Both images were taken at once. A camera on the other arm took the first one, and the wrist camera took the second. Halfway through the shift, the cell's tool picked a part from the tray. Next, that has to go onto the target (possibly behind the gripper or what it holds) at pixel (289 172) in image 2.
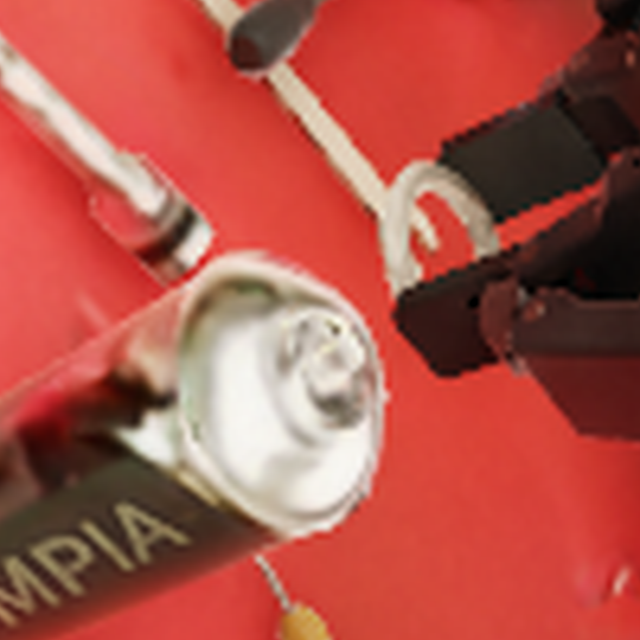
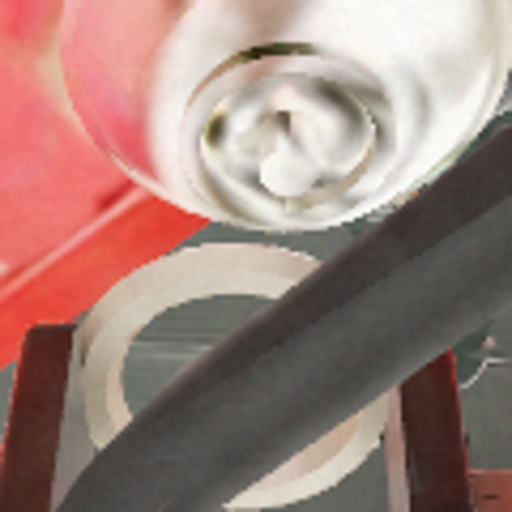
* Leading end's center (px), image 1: (435, 262)
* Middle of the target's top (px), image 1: (350, 351)
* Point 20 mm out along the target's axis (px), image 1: (406, 320)
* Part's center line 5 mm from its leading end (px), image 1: (452, 255)
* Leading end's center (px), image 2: (235, 369)
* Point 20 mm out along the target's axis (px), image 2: (293, 275)
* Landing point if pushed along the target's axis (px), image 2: (235, 199)
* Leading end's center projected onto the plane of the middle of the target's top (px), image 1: (346, 313)
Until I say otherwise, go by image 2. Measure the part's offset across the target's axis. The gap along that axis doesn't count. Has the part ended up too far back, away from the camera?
Yes
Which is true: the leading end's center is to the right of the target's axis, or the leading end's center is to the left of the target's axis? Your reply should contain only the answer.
Left
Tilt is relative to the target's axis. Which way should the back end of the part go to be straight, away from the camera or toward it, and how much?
Away from the camera, 8.2 degrees.
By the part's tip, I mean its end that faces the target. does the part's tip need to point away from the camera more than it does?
no
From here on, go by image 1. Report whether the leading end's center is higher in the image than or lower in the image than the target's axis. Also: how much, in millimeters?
Higher, 7.7 mm
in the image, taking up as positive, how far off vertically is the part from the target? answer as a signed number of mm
+7.7 mm
